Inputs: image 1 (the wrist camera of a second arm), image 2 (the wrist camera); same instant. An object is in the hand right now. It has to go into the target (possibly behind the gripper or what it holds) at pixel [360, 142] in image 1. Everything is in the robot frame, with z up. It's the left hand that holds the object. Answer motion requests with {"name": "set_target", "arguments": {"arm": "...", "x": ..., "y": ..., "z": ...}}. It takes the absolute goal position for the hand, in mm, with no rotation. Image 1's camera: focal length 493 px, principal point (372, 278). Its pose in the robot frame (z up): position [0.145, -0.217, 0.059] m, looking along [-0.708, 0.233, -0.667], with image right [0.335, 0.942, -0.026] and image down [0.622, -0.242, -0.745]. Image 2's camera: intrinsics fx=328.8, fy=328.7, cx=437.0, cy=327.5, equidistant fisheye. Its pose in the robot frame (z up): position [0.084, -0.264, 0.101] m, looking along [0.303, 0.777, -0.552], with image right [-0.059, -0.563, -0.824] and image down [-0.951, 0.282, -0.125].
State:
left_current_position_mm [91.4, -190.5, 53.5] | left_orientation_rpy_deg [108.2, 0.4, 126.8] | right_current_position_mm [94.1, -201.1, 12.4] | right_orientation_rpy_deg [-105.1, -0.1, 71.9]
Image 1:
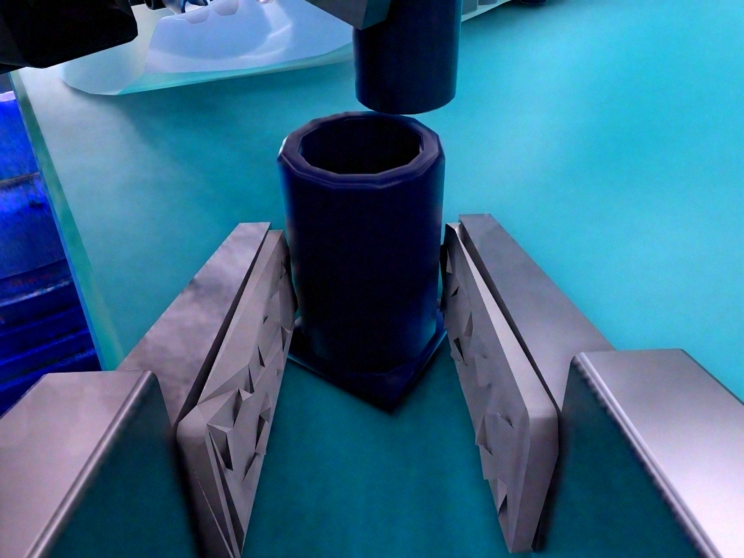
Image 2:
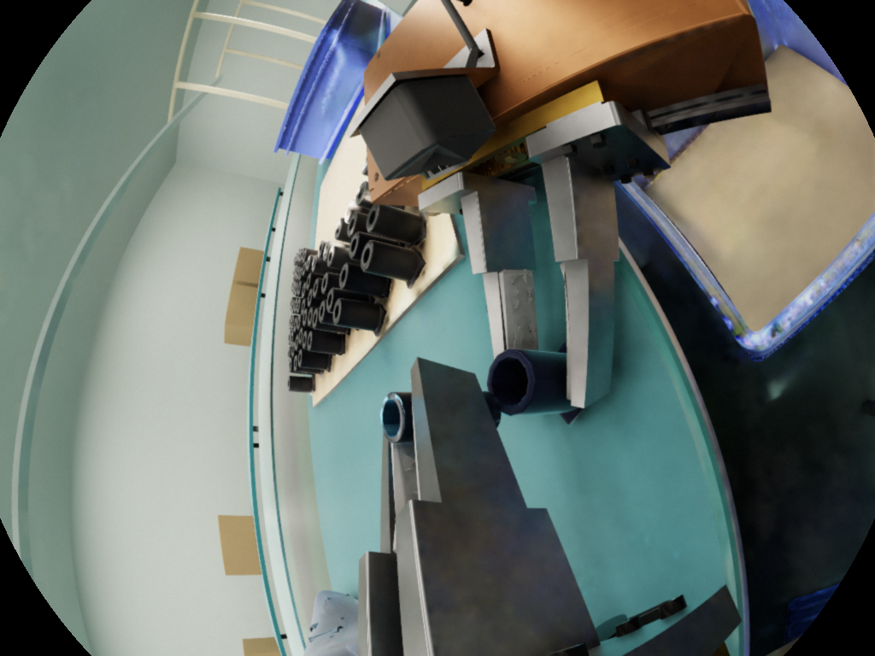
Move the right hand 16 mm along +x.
{"name": "set_target", "arguments": {"arm": "right", "x": 110.1, "y": -201.1, "z": 12.4}}
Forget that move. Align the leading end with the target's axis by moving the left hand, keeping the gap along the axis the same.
{"name": "set_target", "arguments": {"arm": "left", "x": 99.1, "y": -199.1, "z": 53.5}}
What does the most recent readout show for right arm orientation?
[-105.1, -0.1, 71.9]
